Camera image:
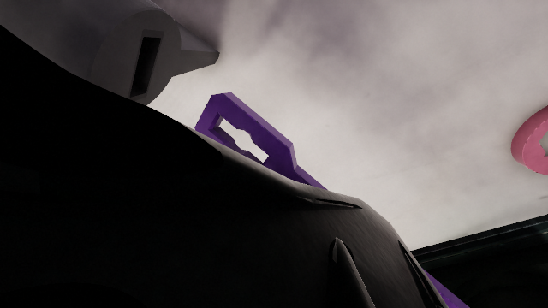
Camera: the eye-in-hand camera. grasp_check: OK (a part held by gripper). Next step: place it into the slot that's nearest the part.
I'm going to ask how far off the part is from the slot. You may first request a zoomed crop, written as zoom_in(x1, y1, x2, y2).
zoom_in(60, 0, 310, 250)
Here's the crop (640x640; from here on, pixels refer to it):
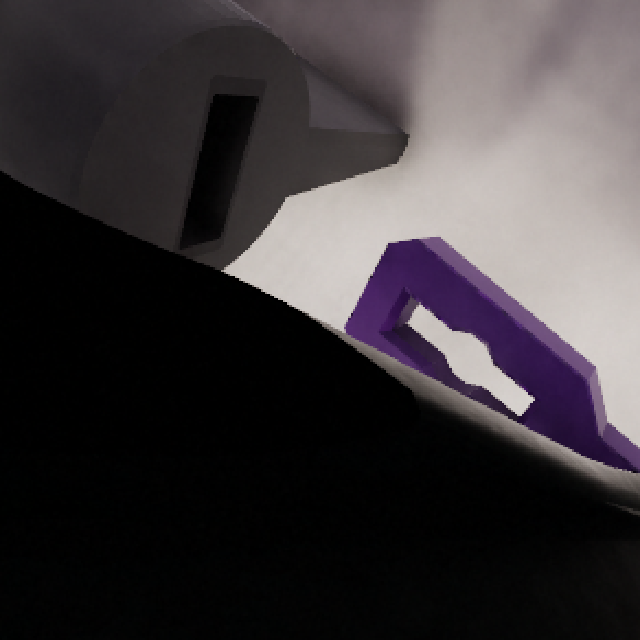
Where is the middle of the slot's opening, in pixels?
(217, 175)
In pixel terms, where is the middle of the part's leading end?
(377, 284)
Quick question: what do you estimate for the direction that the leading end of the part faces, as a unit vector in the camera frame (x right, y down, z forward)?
[-0.77, -0.64, -0.01]
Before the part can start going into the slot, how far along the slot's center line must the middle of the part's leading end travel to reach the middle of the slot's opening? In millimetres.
25.7 mm
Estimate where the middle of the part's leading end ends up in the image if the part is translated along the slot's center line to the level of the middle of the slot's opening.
(200, 166)
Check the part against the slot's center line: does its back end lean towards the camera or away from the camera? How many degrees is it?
towards, 8.7°
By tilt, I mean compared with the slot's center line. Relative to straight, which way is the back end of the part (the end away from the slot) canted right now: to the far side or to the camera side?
Camera side
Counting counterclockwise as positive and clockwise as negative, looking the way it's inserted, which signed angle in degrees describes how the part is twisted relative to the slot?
-2.2°
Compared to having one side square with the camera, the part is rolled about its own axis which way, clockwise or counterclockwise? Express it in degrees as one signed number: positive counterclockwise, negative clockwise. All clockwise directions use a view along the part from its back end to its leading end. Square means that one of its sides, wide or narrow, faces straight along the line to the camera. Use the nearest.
29.1
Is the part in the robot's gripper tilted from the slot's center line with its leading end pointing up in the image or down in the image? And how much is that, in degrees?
up, 6.1°
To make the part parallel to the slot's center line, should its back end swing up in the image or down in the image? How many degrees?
up, 6.1°
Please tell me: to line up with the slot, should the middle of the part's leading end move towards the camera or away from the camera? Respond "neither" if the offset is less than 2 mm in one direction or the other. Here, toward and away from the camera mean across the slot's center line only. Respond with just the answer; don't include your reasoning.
away
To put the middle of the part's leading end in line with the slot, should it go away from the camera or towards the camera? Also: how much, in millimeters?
away, 3.9 mm
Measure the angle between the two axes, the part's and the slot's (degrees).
10.6°
